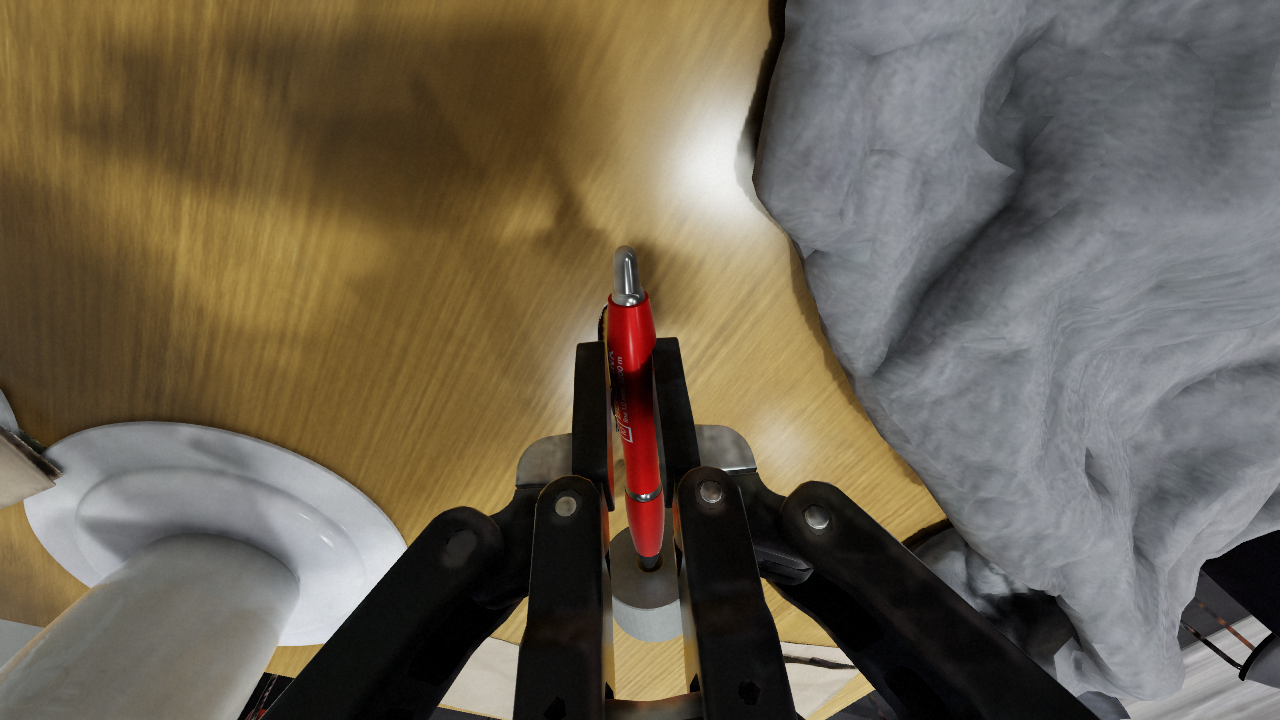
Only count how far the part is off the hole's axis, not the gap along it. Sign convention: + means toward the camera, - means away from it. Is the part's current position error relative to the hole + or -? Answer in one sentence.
The error is +.
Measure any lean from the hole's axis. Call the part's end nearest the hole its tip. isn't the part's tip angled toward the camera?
no
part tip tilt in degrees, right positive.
-2.8
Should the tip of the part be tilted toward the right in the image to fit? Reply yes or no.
yes
